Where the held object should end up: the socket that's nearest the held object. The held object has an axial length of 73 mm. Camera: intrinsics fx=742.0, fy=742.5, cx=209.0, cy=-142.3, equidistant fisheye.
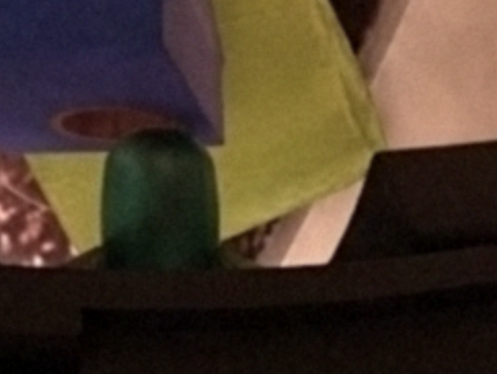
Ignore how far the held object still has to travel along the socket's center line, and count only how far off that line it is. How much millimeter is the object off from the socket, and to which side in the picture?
9.5 mm to the right
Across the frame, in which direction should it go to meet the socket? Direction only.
left
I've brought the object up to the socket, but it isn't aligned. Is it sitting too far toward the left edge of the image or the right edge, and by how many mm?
The right edge, 9.5 mm
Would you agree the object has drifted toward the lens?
Yes
